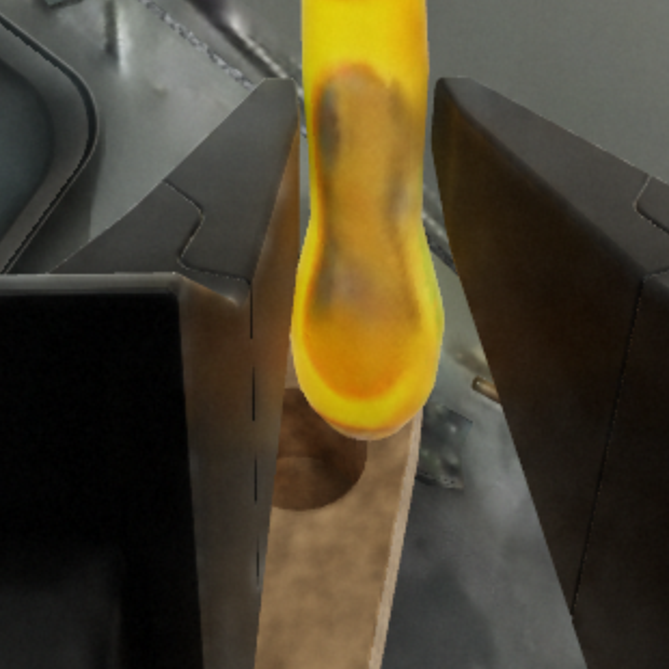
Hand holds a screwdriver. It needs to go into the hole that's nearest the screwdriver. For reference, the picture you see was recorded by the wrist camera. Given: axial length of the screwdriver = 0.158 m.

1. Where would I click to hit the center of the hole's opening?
x=297, y=443
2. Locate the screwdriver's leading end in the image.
x=364, y=410
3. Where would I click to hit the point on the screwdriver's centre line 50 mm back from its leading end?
x=369, y=99
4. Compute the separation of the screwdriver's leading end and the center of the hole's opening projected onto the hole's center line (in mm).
19.8 mm
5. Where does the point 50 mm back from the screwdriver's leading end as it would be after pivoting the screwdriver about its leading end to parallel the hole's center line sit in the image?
x=376, y=131
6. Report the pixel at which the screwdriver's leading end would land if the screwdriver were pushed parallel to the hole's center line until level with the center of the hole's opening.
x=361, y=491
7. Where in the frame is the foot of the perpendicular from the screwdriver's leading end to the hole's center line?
x=295, y=363
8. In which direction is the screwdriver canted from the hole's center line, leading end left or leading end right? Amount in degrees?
Right, 1°
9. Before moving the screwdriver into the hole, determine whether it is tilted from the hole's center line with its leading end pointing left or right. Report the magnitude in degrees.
Right, 1°
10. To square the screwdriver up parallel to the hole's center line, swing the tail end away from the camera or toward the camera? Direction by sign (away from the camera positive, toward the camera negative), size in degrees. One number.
-8
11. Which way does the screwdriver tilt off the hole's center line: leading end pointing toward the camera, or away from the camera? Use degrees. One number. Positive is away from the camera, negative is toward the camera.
-8
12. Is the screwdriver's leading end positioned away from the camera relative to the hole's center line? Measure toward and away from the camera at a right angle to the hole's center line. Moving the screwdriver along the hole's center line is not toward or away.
No
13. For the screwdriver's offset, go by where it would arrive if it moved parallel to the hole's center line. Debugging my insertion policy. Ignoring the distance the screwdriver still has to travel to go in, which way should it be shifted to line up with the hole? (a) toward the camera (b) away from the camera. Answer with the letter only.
b
